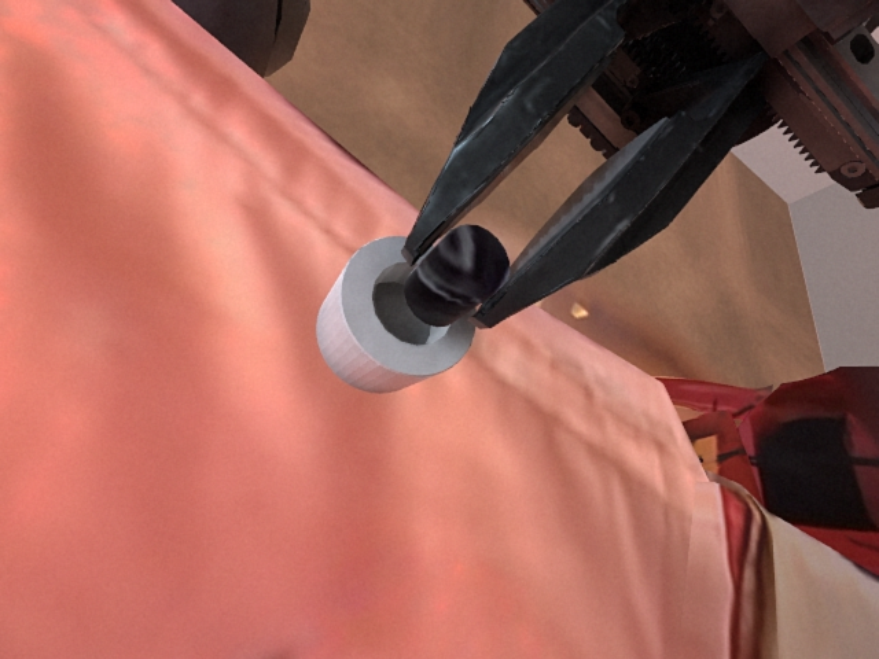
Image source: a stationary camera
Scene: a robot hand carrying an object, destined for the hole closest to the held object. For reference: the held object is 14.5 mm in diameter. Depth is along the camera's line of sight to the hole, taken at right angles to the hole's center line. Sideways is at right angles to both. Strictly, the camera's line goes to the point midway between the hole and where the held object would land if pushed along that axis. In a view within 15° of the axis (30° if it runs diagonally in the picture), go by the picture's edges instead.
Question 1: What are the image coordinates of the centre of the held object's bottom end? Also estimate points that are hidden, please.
[434, 296]

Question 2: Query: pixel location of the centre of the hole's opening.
[414, 302]

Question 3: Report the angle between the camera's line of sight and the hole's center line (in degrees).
32.7°

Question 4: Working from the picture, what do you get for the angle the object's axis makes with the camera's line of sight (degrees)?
38.4°

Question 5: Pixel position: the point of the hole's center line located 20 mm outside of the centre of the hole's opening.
[458, 265]

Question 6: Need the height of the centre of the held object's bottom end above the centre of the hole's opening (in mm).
5.5 mm

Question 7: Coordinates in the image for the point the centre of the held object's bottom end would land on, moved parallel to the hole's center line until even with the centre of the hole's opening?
[423, 304]

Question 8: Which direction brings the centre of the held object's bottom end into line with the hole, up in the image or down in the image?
Up

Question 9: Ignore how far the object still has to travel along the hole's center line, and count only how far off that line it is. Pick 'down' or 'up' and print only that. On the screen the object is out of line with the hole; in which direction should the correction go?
up

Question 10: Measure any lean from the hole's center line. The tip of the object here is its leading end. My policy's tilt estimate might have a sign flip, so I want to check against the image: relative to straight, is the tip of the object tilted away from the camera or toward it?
The tip is tilted toward the camera.

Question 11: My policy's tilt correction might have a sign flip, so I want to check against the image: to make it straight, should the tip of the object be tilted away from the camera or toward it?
The tip should be tilted away from the camera.

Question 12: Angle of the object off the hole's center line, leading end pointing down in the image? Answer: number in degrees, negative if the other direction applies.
1.5

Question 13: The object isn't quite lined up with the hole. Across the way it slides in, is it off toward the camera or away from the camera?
away
